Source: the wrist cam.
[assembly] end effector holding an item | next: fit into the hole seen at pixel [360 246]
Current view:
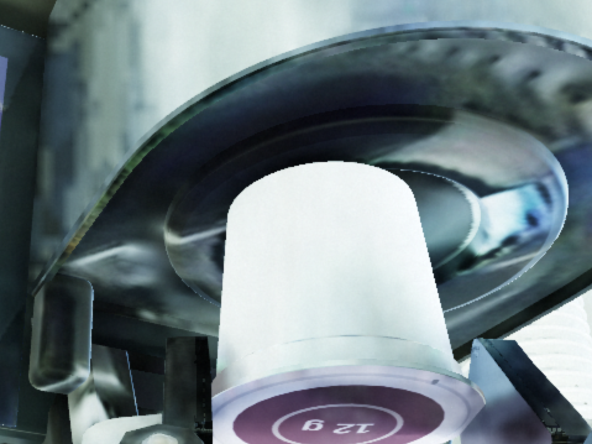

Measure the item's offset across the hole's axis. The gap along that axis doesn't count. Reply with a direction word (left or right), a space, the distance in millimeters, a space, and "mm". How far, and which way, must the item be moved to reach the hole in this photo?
right 7 mm
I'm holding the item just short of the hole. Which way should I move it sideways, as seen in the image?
Right.
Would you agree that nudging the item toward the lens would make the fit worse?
Yes
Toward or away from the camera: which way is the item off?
Toward the camera
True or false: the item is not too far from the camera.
True
